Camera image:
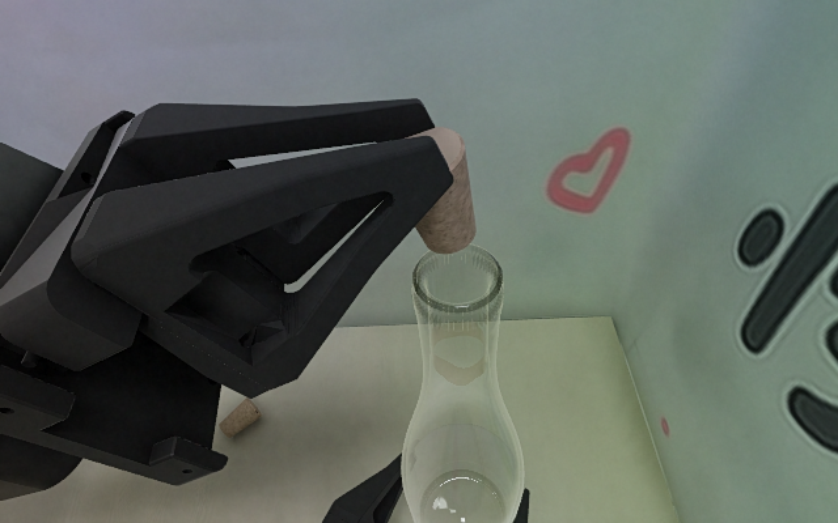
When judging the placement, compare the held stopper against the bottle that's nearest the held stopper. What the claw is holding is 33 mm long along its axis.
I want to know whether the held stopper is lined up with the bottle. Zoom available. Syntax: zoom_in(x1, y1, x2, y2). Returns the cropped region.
zoom_in(340, 160, 530, 350)
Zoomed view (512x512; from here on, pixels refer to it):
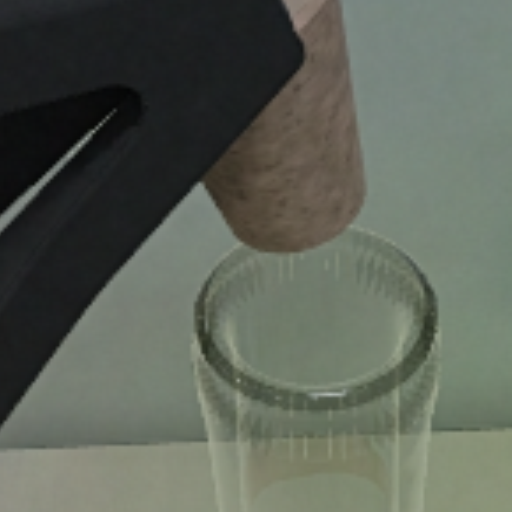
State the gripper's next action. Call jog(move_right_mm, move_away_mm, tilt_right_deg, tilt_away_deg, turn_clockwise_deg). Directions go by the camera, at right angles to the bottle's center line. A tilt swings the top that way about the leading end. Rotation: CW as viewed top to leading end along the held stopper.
jog(1.7, -11.6, 11, 3, 0)
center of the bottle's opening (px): [315, 305]
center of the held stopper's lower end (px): [296, 202]
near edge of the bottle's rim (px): [319, 383]
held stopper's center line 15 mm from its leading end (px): [264, 113]
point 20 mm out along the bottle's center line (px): [310, 179]
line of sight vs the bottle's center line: 39.8°
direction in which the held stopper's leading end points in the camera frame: [0.28, 0.60, 0.75]
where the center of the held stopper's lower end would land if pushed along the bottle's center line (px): [297, 231]
